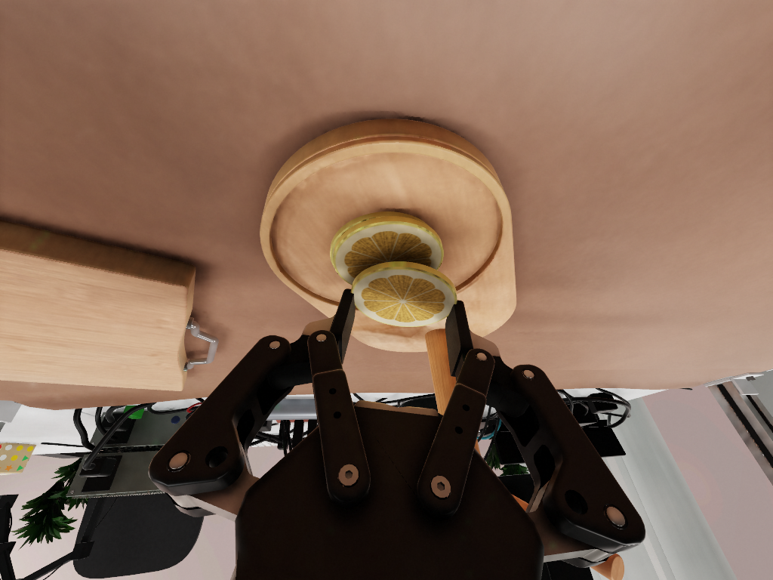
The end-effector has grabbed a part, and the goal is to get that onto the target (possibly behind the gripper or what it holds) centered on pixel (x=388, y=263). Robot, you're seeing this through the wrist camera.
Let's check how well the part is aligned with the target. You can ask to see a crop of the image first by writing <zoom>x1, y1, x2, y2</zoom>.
<zoom>240, 130, 480, 370</zoom>
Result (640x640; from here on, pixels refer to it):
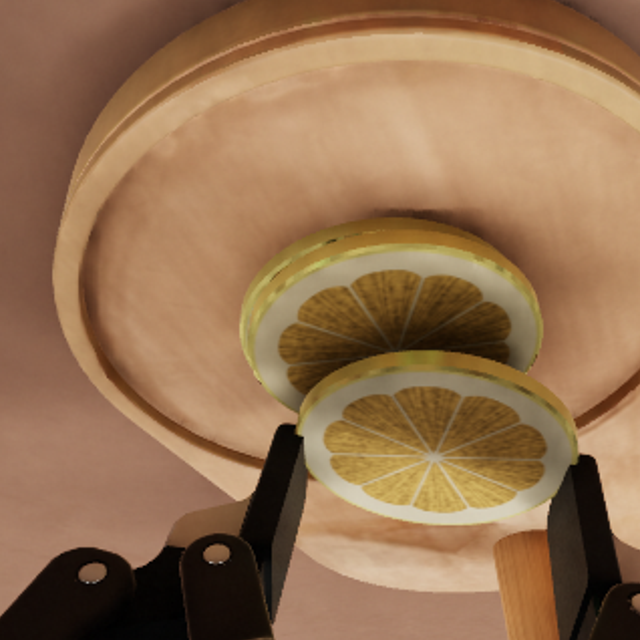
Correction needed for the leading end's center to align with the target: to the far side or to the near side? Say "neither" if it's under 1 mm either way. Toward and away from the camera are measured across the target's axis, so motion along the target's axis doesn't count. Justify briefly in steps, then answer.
Leading end at (435, 440), target at (396, 354)
Gap along the axis ≈ 10.0 mm
Pushed straight on, it lands at (431, 401)
Its miss has a component of 50.1 px to the far side
Scale that way ≈ 2.87 px/mm
Offset = 50.1 / 2.87 = 17.5 mm
=> Near side
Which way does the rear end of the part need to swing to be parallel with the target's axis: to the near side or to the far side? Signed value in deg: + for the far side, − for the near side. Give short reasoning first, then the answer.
Leading end at (435, 440)
10 mm back along its center line: (432, 481)
If it were straight, that would be at (440, 482)
The difference has a component of 1.3 px to the near side
At about 2.39 px/mm, that's 1.3 / 2.39 = 0.5 mm
Its rear end leans asin(0.5 / 10) = 3° that way, so its leading end points to the far side
=> 3
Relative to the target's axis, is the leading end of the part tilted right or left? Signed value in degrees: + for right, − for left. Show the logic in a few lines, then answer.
Leading end at (435, 440)
10 mm back along its center line: (432, 481)
If it were straight, that would be at (440, 482)
The difference has a component of 8.2 px left
At about 4.96 px/mm, that's 8.2 / 4.96 = 1.7 mm
Its rear end leans asin(1.7 / 10) = 10° that way, so its leading end points right
=> 10
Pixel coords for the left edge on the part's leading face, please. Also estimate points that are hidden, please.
(300, 436)
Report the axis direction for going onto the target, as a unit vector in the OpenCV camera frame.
[-0.07, -0.83, 0.55]
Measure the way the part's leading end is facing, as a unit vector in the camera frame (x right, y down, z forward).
[0.10, -0.81, 0.58]
